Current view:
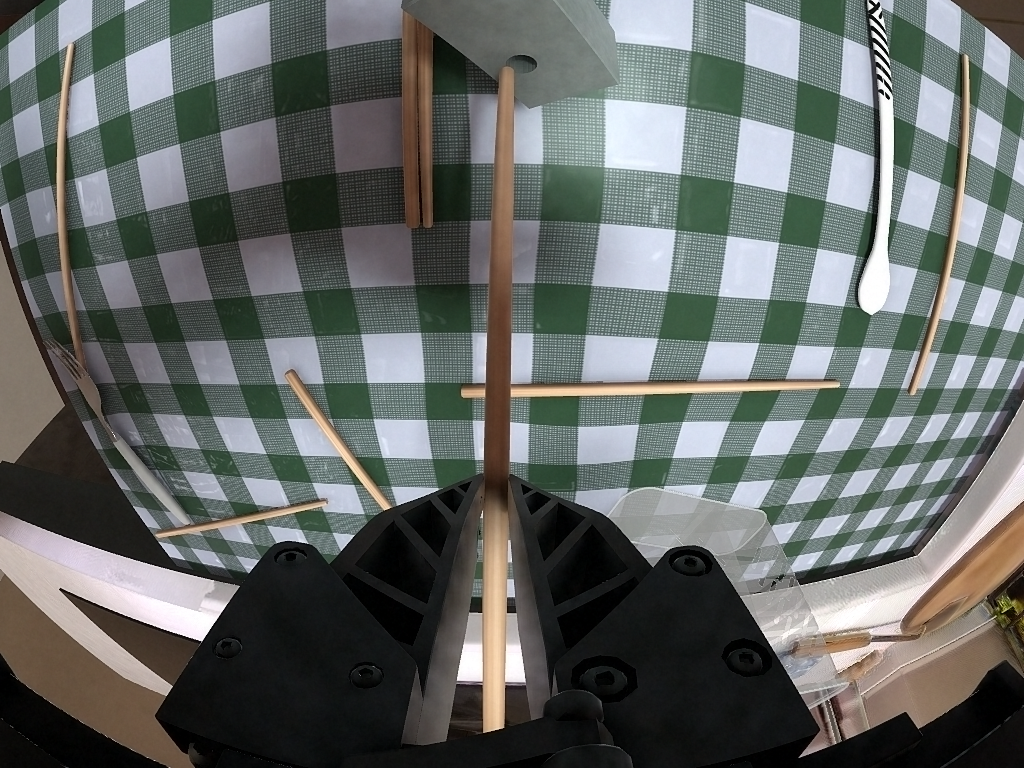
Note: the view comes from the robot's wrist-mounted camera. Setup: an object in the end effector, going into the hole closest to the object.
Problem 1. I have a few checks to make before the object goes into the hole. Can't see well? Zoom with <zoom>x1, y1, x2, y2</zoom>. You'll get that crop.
<zoom>440, 30, 570, 160</zoom>
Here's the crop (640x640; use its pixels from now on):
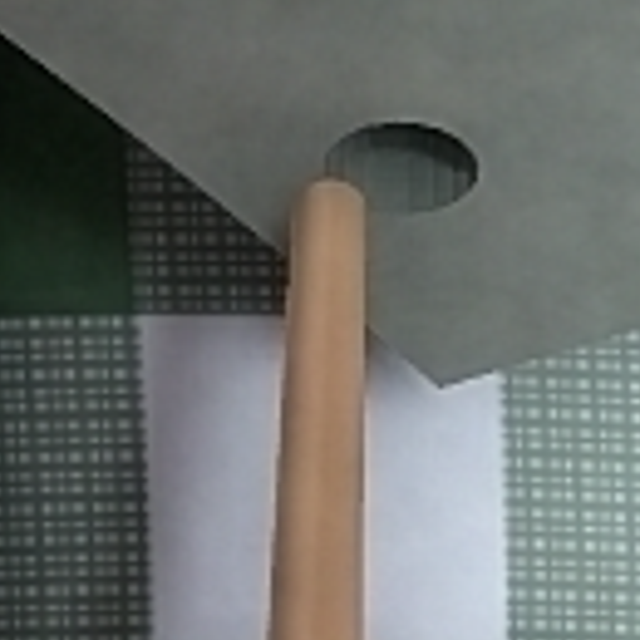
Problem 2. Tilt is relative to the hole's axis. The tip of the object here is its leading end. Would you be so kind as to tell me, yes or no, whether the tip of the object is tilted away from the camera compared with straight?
Yes
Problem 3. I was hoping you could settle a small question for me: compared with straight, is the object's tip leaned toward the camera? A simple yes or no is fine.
No
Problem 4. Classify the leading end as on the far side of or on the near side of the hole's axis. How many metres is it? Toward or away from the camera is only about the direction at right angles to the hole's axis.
0.0002 m to the near side
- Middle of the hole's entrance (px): (400, 169)
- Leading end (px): (329, 192)
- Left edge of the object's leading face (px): (293, 191)
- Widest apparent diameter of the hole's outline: 154 px
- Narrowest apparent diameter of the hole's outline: 91 px
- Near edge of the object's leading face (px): (329, 170)
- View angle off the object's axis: 49 degrees
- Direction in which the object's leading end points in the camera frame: [0.02, -1.00, 0.03]
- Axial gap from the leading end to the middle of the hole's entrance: 0.0023 m
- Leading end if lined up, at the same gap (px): (400, 196)
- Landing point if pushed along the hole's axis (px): (330, 165)
